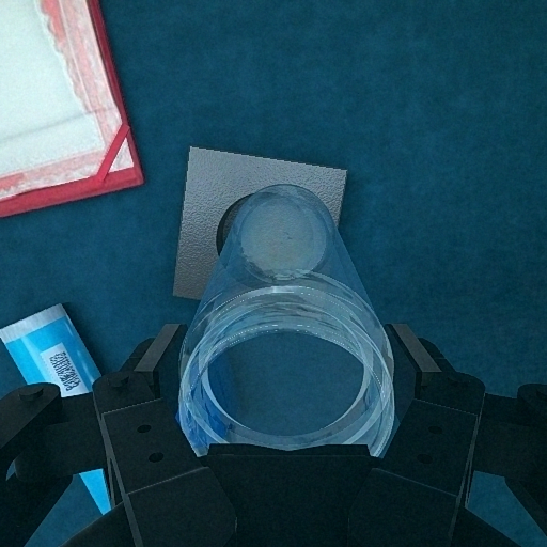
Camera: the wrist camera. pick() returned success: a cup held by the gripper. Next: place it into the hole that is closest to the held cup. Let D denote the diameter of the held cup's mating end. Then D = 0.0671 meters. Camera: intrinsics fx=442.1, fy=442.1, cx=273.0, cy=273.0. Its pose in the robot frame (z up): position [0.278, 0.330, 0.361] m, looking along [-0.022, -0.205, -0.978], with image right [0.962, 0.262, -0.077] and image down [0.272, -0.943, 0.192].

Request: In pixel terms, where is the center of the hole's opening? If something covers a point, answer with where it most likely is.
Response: [264, 242]
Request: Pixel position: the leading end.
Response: [283, 233]
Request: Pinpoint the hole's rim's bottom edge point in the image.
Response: [264, 290]
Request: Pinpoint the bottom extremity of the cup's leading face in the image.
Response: [283, 278]
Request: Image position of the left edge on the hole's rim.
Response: [216, 241]
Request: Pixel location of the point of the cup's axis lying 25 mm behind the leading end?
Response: [283, 243]
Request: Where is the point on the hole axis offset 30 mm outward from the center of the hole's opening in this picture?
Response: [260, 247]
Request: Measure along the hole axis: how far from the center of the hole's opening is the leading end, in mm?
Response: Hard to tell when looking along the axis: roughly 7 to 39 mm. A side view would settle it.
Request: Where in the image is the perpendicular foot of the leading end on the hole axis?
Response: [262, 244]
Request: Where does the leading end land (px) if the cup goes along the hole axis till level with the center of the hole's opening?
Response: [284, 230]
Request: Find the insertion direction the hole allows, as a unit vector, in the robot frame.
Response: [0.00, 0.00, -1.00]
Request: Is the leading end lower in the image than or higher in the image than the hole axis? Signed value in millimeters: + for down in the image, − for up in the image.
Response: -8
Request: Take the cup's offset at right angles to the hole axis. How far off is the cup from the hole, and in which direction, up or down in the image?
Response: 8 mm up
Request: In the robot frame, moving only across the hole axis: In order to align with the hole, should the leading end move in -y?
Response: yes
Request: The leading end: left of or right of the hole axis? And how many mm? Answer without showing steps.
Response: 14 mm right
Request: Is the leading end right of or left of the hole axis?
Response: right
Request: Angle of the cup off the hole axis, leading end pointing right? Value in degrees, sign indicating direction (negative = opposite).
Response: -4
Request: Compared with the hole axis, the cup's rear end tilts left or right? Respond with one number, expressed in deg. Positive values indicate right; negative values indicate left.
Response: 4
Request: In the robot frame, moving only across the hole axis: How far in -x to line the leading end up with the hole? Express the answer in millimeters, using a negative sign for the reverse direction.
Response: 12
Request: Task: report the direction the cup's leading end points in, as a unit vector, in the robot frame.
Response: [-0.11, 0.14, -0.98]
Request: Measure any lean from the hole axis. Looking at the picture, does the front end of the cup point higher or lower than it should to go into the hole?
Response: higher
